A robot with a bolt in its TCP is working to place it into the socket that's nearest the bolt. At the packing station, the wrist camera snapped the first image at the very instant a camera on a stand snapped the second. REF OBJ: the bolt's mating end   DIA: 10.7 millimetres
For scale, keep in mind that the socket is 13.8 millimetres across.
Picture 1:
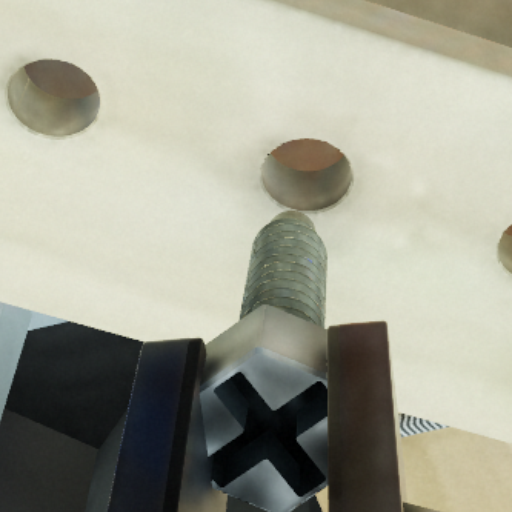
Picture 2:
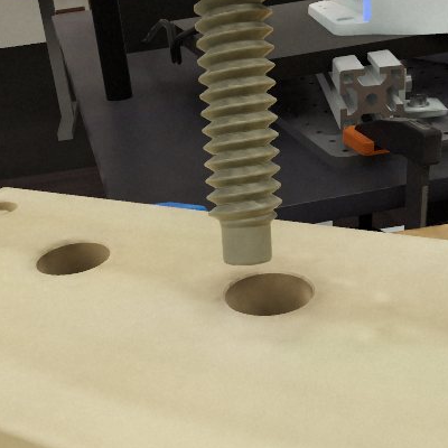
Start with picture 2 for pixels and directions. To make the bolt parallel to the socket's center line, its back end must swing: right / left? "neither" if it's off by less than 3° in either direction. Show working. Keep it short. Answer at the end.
Leading end at (247, 262)
30 mm back along its center line: (235, 54)
If it were straight, that would be at (229, 57)
The difference has a component of 5.6 px right
At about 7.35 px/mm, that's 5.6 / 7.35 = 0.8 mm
Its back end leans asin(0.8 / 30) = 2° that way, so its leading end points left
Answer: neither

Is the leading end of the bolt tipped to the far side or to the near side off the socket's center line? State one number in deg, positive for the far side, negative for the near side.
-17

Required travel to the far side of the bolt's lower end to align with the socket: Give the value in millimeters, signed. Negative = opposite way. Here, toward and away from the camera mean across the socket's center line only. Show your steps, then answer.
Picture 2: leading end at (247, 262), socket at (268, 291)
Picture 1: leading end at (291, 232), socket at (306, 176)
Let g be the gap along the axis, d the offset away from picture 2's camera, and s the offset to the right in picture 2
s ≈ -2.7 mm
In picture 2 it looks 4.7 mm out along the axis: 0.87 g + 0.49 d + 0.01 s = 4.7
In picture 1 it looks 8.1 mm out along the axis: 0.63 g - 0.77 d - 0.13 s = 8.1
Solving: g = 7.6 mm, d = -3.8 mm
Answer: 3.8
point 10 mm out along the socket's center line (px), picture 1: (305, 220)
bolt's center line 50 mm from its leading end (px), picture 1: (270, 428)
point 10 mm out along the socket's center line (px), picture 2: (263, 235)
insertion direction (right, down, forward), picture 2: [0.12, 0.88, 0.46]
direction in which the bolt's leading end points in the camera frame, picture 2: [0.07, 0.98, 0.17]
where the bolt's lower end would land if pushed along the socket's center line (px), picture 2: (251, 305)
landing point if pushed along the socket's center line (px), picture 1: (293, 198)
